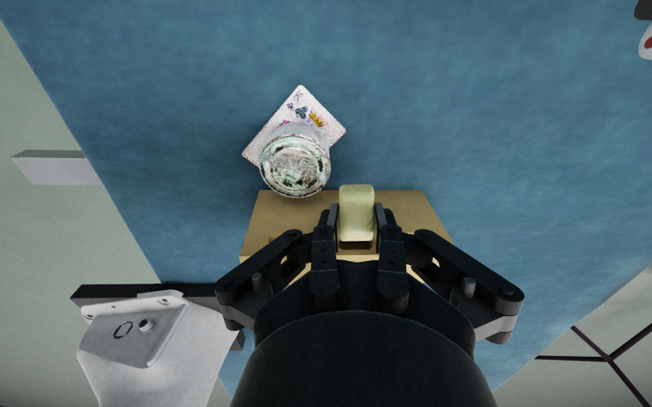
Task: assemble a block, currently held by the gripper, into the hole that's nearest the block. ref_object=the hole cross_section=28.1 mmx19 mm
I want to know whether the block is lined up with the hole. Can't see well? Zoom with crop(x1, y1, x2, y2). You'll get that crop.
crop(300, 190, 400, 290)
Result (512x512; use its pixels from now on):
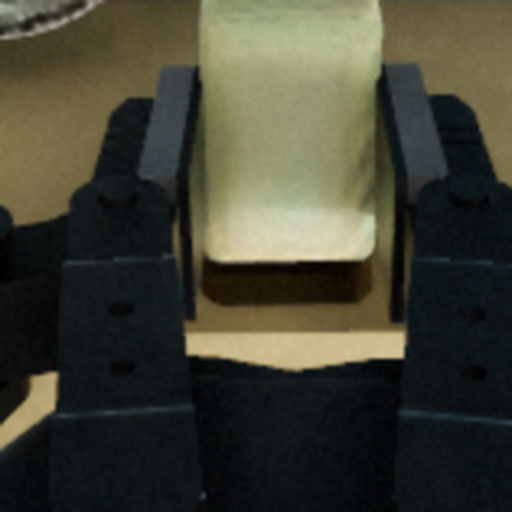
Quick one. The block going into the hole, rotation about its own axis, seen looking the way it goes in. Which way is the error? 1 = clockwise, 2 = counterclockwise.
1
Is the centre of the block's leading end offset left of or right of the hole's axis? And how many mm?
right, 0.3 mm
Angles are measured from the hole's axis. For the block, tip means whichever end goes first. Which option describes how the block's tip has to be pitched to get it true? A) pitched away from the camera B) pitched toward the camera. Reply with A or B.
A
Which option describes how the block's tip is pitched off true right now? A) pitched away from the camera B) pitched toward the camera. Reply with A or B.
B
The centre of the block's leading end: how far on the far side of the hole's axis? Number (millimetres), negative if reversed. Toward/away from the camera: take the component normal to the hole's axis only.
0.1
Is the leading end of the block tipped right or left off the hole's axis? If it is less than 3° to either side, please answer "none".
right
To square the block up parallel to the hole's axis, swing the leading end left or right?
left
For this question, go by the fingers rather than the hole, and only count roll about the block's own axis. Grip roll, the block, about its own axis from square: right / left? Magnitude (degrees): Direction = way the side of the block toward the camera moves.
right, 1.3°
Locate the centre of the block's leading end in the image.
(290, 243)
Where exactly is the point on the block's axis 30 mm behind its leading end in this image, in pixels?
(288, 67)
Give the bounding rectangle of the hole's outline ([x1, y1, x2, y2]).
[198, 218, 372, 306]
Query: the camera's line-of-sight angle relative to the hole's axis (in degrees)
44.9°
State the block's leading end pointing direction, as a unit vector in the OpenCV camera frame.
[0.05, 0.92, 0.38]
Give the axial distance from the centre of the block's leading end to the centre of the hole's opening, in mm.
3.7 mm
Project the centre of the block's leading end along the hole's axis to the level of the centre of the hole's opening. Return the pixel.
(287, 260)
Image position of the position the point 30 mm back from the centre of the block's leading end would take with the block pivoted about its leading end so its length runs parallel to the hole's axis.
(312, 94)
